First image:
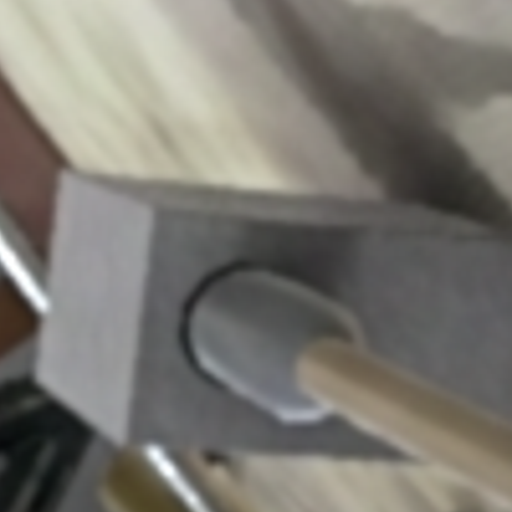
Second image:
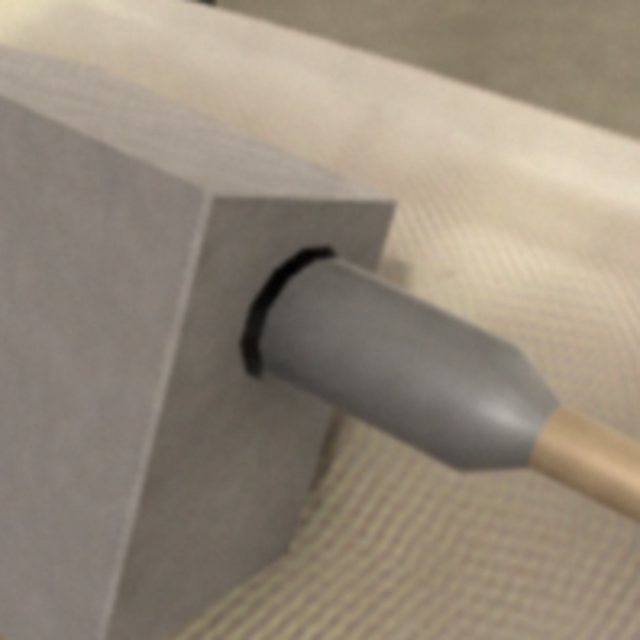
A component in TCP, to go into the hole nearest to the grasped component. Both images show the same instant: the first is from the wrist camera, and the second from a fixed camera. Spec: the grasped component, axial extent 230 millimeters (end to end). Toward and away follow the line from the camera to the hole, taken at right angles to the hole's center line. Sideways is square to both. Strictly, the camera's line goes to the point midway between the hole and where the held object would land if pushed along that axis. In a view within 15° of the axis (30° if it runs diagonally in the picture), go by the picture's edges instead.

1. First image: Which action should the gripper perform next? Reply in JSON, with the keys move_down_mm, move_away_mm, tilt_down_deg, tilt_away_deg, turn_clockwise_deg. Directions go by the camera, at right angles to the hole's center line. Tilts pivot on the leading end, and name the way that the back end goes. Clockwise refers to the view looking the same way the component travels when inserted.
{"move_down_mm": 0.1, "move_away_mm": 0.2, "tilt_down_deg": 0, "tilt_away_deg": -1, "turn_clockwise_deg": 0}
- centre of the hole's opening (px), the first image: (243, 326)
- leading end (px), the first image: (246, 326)
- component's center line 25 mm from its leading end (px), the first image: (317, 364)
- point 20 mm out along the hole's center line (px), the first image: (297, 354)
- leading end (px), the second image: (309, 318)
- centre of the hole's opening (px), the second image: (297, 315)
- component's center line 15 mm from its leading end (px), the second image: (432, 380)
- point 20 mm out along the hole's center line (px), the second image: (464, 395)
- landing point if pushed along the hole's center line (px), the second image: (299, 313)
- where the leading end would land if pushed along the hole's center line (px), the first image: (242, 324)
